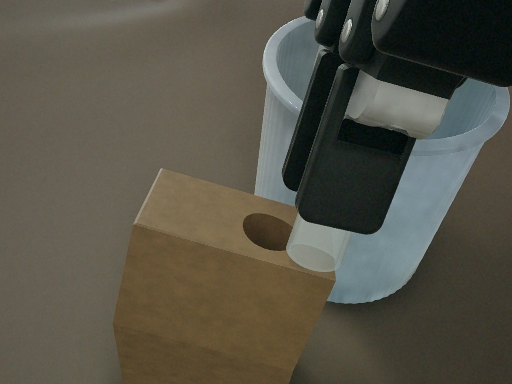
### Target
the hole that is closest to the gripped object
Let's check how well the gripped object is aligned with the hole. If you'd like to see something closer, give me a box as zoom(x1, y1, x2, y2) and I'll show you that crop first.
zoom(170, 100, 440, 370)
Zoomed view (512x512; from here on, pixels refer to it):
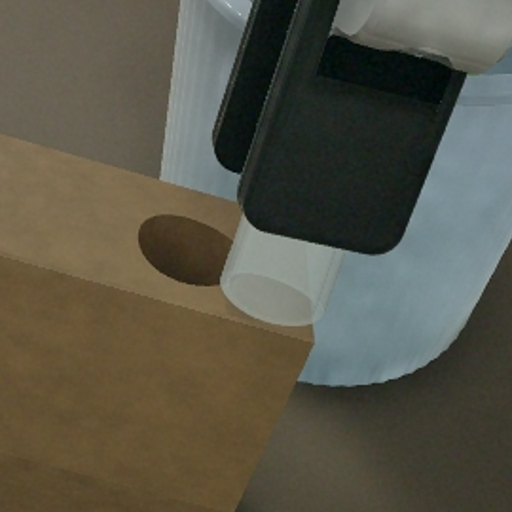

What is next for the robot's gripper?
Tilt the gripped object's rear end 3.4 degrees right and 9.4 degrees closer to the camera, pivoting on its leading end. Move the gripped object 13.7 mm left and 7.7 mm farther from the camera. Then push it straight in.

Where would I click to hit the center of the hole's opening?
(190, 249)

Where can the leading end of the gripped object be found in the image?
(270, 297)

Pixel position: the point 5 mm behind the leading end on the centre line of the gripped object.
(280, 267)

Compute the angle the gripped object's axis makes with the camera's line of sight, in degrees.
65.0 degrees

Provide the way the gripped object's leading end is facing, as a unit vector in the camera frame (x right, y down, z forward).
[-0.26, 0.90, 0.35]

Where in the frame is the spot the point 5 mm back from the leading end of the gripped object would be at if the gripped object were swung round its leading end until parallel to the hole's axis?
(282, 271)

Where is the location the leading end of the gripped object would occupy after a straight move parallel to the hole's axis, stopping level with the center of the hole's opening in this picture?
(264, 311)
